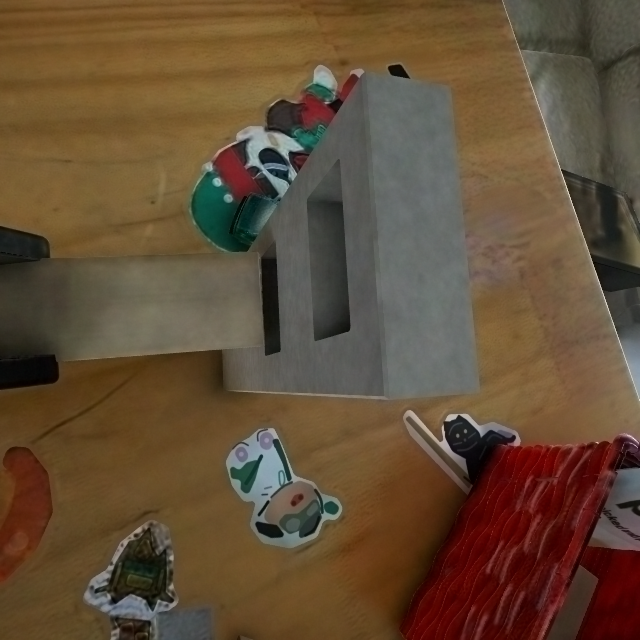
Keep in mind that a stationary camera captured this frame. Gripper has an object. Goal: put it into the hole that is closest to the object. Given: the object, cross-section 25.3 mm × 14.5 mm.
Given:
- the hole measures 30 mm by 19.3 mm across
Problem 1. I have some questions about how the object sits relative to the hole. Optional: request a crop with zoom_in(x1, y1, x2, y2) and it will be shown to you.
zoom_in(0, 110, 390, 500)
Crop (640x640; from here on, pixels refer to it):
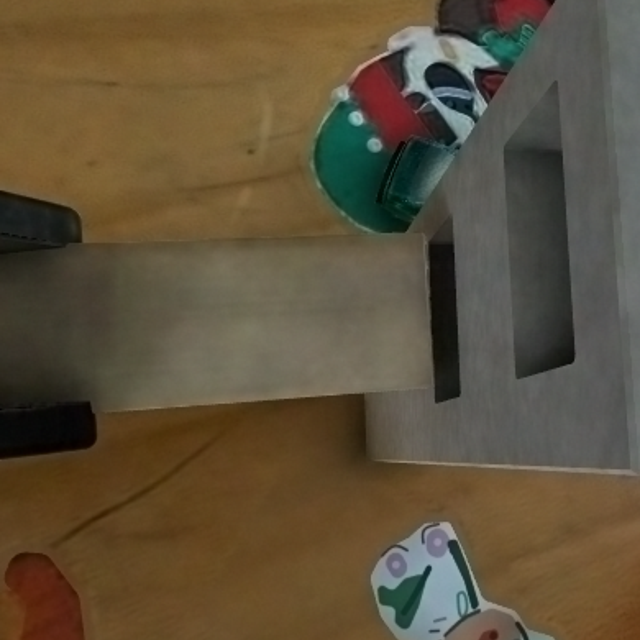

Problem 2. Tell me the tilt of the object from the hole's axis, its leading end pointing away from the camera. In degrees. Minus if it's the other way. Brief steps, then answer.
If it were straight, the object would be seen about 78° from end-on
It's seen about 85° from end-on
Its back end leans 85 - 78 = 7° farther from the camera, so its leading end points closer to the camera
So: -7

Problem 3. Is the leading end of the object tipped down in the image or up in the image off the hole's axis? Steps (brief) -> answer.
Leading end at (426, 312)
50 mm back along its center line: (106, 329)
If it were straight, that would be at (95, 311)
The difference has a component of 18.8 px down in the image
At about 6.55 px/mm, that's 18.8 / 6.55 = 2.9 mm
Its back end leans asin(2.9 / 50) = 3° that way, so its leading end points up in the image
So: up

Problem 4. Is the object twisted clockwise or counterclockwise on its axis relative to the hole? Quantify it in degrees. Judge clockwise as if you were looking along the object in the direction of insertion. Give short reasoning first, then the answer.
Across its leading end, its midline runs from (421, 238) to (431, 386)
Matched to the hole, that would run from (421, 240) to (432, 386)
So it's rolled about 6° clockwise
So: clockwise, 6°

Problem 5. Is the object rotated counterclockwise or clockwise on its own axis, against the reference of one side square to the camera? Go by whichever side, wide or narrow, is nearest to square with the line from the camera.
counterclockwise

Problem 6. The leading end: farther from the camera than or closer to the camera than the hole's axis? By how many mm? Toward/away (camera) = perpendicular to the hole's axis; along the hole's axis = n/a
farther, 0.1 mm
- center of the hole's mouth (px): (443, 312)
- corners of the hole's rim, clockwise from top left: (452, 211), (460, 396), (434, 404), (428, 242)
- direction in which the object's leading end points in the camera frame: [0.97, -0.06, 0.21]
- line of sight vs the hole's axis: 77°
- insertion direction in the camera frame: [0.95, -0.01, 0.33]
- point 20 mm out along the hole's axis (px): (323, 312)
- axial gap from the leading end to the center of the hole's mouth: 2.9 mm
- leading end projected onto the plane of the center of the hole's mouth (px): (443, 312)
